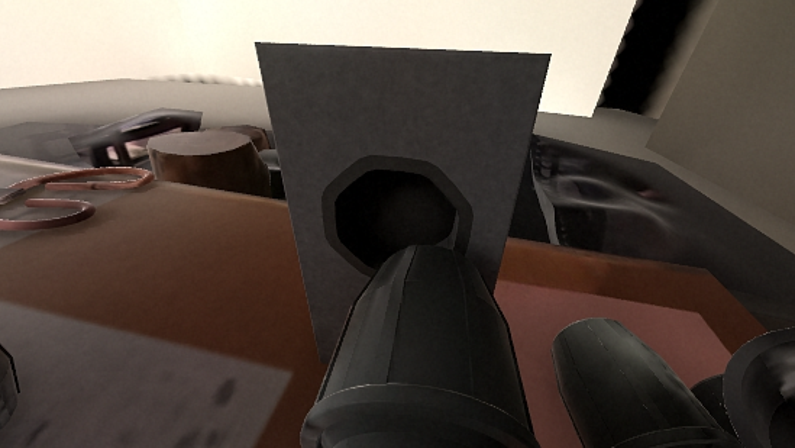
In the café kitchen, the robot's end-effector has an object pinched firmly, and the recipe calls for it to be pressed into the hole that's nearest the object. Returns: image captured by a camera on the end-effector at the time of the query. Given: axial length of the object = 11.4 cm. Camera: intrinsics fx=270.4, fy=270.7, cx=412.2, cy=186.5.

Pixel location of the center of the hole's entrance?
(395, 226)

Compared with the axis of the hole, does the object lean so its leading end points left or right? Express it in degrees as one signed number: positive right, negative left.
-0.1

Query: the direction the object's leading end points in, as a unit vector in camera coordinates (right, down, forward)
[0.11, -0.46, 0.88]

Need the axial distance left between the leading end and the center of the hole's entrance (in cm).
0.56

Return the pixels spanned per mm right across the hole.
3.0

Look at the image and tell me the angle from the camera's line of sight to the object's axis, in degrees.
47.0

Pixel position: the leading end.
(429, 282)

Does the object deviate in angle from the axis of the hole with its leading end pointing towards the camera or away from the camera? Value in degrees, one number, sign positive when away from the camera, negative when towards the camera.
-0.7

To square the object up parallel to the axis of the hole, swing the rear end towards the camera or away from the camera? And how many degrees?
0.7° towards

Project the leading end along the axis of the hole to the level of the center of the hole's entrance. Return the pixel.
(430, 270)

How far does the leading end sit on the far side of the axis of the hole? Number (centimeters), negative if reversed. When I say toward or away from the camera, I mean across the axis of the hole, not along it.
1.63

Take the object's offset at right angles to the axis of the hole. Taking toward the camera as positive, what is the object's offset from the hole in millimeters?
-16.3 mm

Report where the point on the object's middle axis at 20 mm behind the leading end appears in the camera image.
(425, 338)
